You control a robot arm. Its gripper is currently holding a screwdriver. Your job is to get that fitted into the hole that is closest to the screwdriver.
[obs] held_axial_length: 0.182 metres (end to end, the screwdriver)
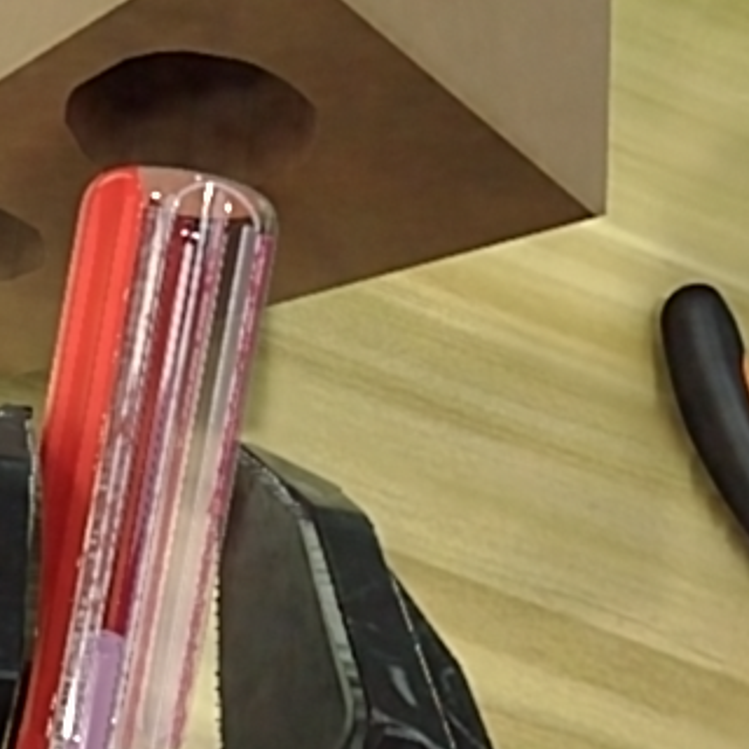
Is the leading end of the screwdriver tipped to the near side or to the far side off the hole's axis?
Near side
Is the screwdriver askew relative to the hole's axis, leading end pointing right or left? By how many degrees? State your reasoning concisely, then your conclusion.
Leading end at (185, 188)
50 mm back along its center line: (107, 626)
If it were straight, that would be at (132, 633)
The difference has a component of 26.1 px left
At about 9.32 px/mm, that's 26.1 / 9.32 = 2.8 mm
Its rear end leans asin(2.8 / 50) = 3° that way, so its leading end points right
So: Right, 3 degrees
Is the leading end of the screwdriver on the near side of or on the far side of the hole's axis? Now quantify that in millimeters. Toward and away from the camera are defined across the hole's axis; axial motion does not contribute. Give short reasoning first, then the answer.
Leading end at (185, 188), hole at (191, 130)
Gap along the axis ≈ 2.4 mm
Pushed straight in, it lands at (187, 169)
Its miss has a component of 39.2 px to the far side
Scale that way ≈ 4.88 px/mm
Offset = 39.2 / 4.88 = 8.0 mm
So: Far side, 8.0 mm
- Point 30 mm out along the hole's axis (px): (159, 400)
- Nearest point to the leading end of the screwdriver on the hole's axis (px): (189, 150)
